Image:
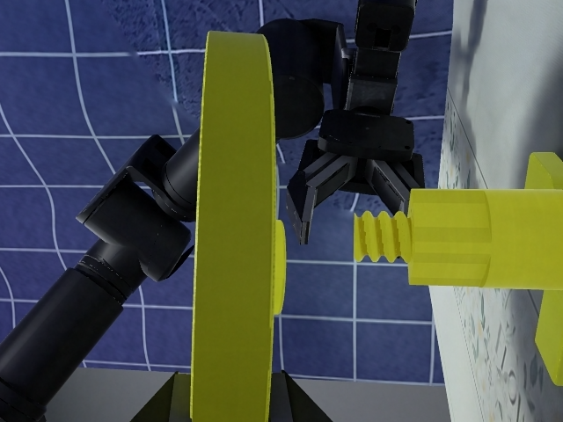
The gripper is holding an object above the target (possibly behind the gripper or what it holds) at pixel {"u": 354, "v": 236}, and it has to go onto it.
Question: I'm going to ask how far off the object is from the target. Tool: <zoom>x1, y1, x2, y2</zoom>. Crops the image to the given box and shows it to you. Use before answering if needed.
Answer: <zoom>150, 170, 370, 390</zoom>
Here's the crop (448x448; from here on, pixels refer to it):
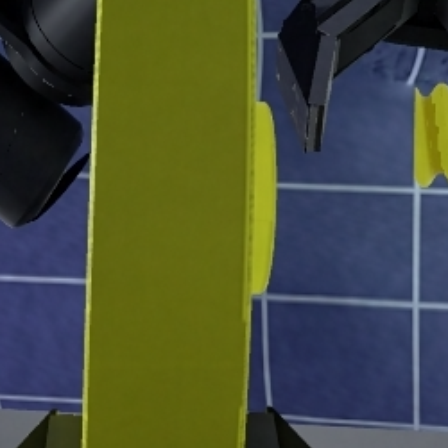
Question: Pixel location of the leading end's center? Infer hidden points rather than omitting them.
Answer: (264, 197)
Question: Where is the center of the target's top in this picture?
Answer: (415, 135)
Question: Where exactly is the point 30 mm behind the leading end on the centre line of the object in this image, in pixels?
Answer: (124, 194)
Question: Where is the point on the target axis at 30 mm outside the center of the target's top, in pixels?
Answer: (274, 133)
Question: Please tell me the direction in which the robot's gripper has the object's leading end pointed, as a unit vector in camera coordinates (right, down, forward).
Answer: [0.99, 0.03, 0.12]
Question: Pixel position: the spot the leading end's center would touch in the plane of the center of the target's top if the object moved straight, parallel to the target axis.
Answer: (414, 200)
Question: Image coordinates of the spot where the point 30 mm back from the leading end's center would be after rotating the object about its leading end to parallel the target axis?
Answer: (129, 193)
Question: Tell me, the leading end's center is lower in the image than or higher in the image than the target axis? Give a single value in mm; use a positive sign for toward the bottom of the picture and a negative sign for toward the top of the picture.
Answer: 14
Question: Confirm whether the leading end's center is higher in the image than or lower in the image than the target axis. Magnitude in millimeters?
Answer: Lower, 14 mm
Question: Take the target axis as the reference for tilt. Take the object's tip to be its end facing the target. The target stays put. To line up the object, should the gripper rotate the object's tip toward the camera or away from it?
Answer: Rotate the tip 15.0° toward the camera.
